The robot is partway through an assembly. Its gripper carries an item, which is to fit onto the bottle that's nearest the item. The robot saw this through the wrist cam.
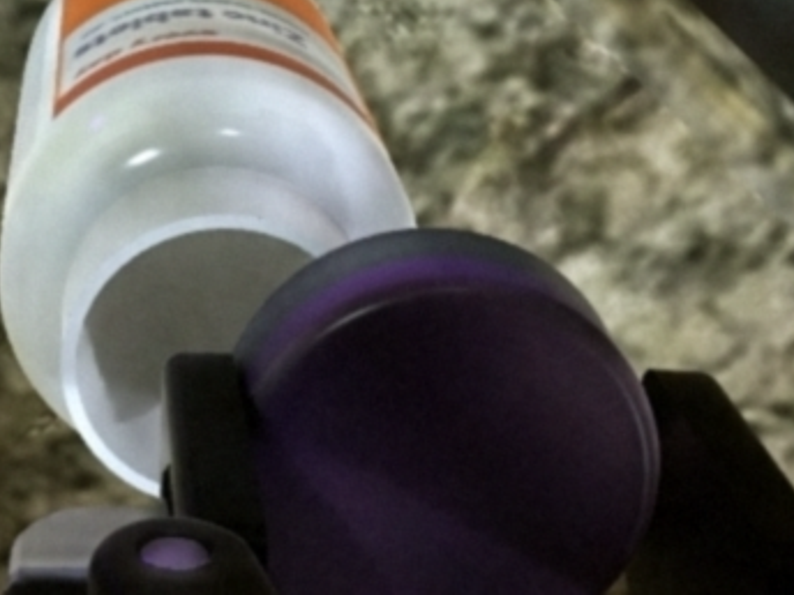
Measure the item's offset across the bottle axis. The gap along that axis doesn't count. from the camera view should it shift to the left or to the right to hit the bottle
to the left
